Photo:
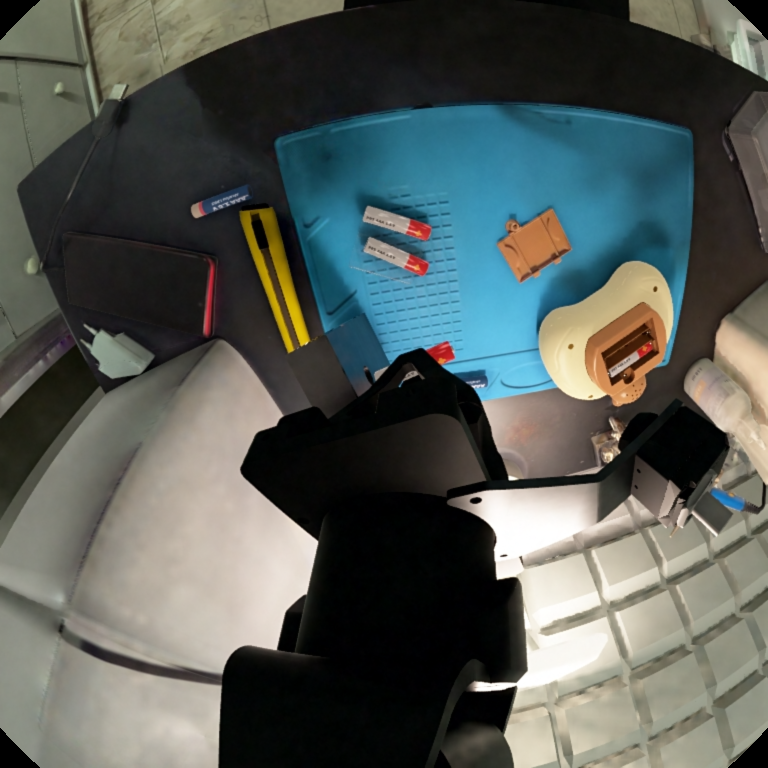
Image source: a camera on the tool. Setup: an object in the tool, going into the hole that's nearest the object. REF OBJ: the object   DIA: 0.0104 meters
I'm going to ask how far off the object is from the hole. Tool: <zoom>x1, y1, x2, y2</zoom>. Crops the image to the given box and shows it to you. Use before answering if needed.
<zoom>330, 310, 430, 410</zoom>
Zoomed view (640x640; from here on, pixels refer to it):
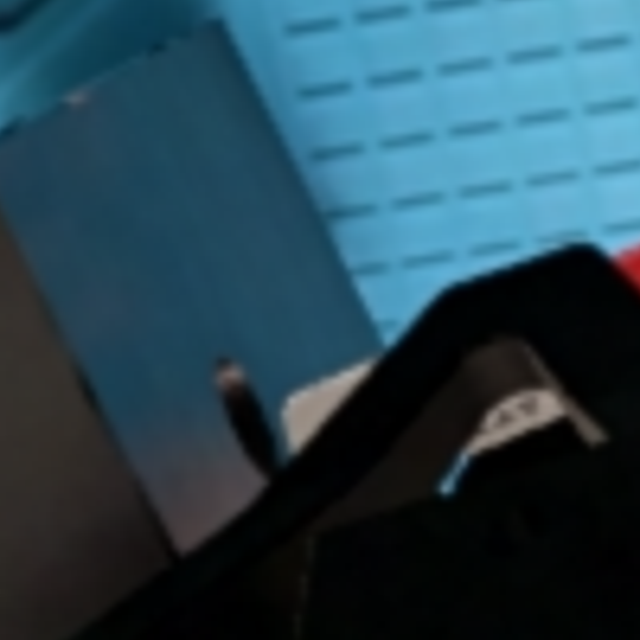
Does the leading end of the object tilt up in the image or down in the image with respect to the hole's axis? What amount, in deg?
0°
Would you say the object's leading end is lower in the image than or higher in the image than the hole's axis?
Lower
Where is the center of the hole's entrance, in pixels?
[248, 419]
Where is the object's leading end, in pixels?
[308, 456]
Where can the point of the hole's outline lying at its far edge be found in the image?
[264, 413]
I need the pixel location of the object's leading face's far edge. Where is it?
[320, 449]
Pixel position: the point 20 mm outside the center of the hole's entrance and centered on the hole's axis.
[463, 323]
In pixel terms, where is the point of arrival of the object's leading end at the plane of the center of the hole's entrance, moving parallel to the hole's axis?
[276, 470]
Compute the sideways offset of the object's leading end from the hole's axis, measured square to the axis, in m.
0.0051 m
